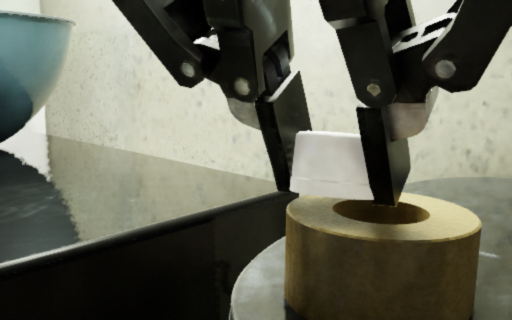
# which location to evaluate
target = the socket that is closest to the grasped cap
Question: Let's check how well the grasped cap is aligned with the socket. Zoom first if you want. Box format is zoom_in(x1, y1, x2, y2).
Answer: zoom_in(230, 40, 510, 320)
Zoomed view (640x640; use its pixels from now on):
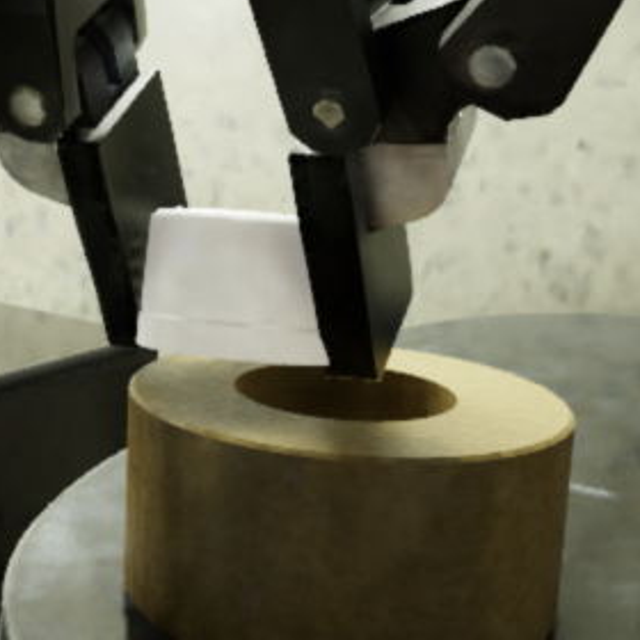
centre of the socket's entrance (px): (343,389)
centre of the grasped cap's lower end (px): (236,353)
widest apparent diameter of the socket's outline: 224 px
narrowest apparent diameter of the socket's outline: 56 px
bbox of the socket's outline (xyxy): [234, 363, 457, 421]
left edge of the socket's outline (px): (234,382)
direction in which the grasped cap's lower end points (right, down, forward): [-0.09, 1.00, 0.01]
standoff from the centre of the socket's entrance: 4.3 mm
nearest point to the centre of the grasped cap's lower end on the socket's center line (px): (345,360)
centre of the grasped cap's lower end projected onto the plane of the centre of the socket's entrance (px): (235,382)
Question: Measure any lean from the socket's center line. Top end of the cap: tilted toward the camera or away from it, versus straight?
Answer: Away
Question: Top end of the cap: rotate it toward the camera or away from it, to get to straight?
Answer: Toward
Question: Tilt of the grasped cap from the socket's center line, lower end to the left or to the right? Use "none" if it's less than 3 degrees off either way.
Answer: none
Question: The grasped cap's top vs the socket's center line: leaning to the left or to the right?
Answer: right
